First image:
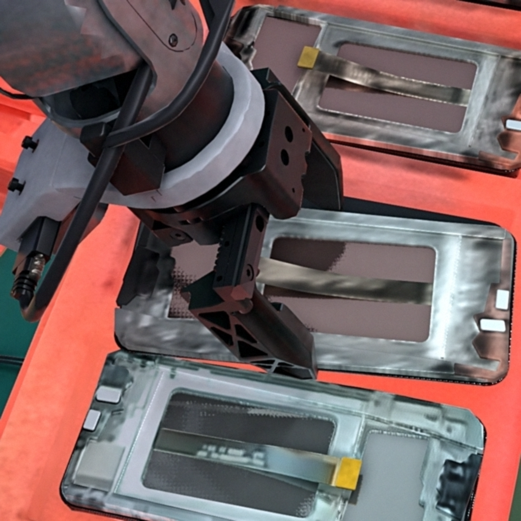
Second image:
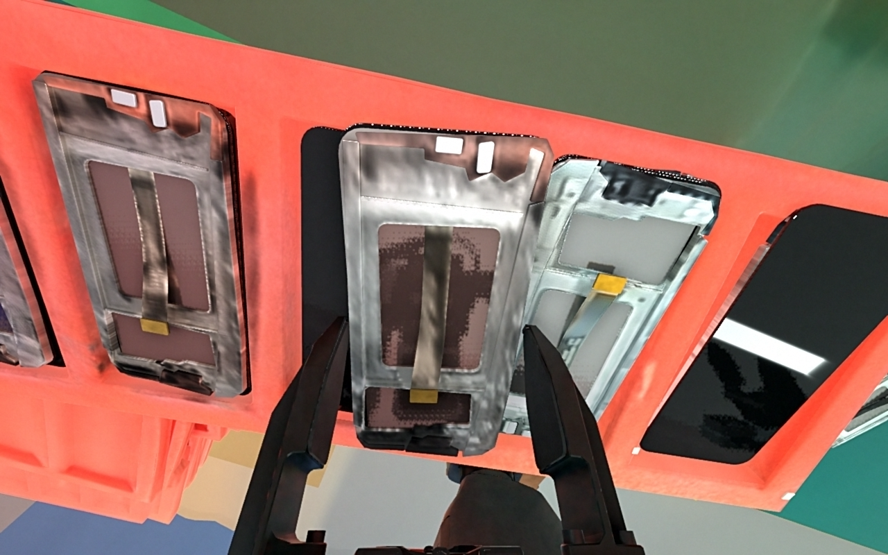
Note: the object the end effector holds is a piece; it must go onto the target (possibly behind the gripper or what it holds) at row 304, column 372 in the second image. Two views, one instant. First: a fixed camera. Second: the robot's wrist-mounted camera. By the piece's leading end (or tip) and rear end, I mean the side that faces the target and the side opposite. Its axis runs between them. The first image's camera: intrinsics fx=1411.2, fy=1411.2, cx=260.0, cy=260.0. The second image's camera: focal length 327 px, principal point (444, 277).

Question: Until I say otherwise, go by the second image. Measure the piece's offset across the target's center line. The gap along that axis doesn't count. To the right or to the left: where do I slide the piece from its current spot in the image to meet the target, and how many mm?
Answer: To the left, 31.1 mm
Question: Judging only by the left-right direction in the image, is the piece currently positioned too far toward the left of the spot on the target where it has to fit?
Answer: No
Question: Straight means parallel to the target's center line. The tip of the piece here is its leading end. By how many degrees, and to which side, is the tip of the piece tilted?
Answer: 5° to the left
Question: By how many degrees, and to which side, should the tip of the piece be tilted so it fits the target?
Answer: 5° to the right
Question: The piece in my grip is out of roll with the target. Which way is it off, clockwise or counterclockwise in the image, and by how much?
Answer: Counterclockwise, by 6°.
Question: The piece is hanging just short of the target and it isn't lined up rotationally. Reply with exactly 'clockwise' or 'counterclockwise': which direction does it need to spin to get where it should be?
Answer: clockwise
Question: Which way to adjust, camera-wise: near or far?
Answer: Far.
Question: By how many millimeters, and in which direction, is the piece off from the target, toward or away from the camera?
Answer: 13.2 mm toward the camera
